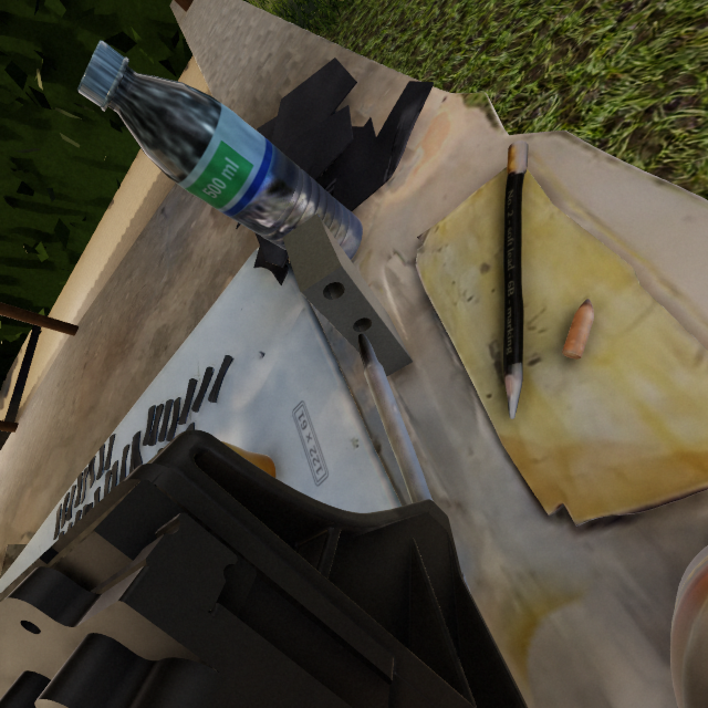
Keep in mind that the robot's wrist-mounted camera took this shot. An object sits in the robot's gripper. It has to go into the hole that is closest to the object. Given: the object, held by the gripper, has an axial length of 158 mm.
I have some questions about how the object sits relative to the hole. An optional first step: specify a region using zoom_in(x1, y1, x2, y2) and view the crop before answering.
zoom_in(280, 280, 400, 400)
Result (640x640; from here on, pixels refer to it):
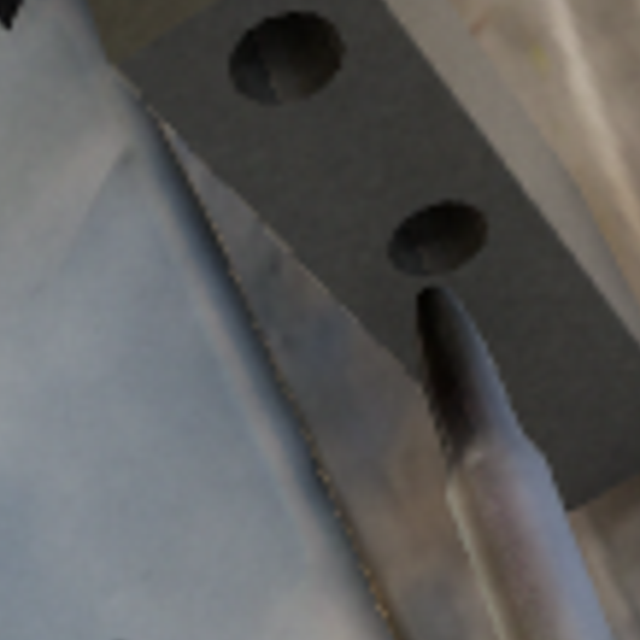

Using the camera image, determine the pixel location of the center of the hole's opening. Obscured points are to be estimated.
(438, 240)

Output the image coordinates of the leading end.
(431, 293)

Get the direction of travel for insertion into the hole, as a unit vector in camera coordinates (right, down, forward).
[-0.30, -0.74, 0.60]

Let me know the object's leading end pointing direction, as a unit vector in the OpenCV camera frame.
[-0.26, -0.80, 0.54]

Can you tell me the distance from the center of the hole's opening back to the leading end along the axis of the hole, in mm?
8.4 mm

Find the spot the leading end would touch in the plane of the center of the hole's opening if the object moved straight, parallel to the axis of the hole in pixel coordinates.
(407, 236)

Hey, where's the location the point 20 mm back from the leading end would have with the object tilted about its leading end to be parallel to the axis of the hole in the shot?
(495, 439)

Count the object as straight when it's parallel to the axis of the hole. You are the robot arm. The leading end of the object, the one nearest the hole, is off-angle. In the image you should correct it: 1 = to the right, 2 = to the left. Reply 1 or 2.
2

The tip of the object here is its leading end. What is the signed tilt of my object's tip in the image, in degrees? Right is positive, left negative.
3°

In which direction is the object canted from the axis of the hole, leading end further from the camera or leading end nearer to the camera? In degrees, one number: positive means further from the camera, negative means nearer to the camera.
-4

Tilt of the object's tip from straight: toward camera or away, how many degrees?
Toward, 4°

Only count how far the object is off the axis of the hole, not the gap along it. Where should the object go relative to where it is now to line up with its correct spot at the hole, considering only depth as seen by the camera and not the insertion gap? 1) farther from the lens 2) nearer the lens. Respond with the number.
1

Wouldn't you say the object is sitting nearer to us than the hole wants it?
Yes

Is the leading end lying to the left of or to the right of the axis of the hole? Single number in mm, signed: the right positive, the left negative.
-2.8

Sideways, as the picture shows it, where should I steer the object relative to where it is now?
Further right
